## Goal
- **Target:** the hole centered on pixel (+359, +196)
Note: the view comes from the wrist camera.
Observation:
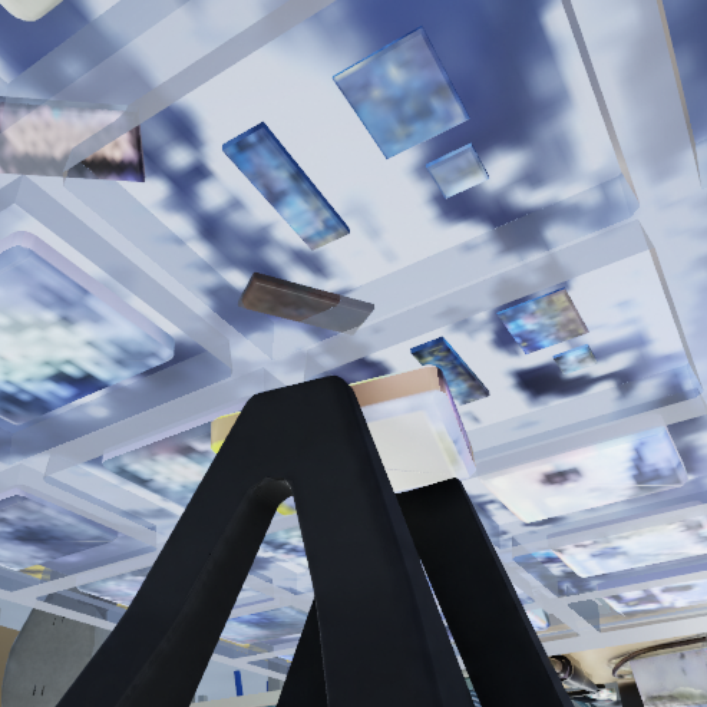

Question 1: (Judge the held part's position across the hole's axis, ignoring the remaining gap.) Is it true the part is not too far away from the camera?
No
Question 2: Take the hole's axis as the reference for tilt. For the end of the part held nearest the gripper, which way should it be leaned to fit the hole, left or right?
left
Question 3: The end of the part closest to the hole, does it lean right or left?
It leans left.
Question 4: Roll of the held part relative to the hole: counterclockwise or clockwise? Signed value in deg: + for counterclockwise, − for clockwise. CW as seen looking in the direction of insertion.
-12
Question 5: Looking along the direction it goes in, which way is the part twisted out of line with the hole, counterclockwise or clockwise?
It's twisted 12° clockwise out of line.
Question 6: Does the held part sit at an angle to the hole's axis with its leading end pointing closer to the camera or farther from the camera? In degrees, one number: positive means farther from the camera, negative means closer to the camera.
0
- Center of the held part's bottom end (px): [347, 433]
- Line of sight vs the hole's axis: 44°
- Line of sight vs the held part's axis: 61°
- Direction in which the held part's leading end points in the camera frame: [-0.06, -0.89, 0.46]
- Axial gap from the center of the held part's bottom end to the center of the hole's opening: 3.1 mm
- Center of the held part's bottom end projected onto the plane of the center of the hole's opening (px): [346, 414]
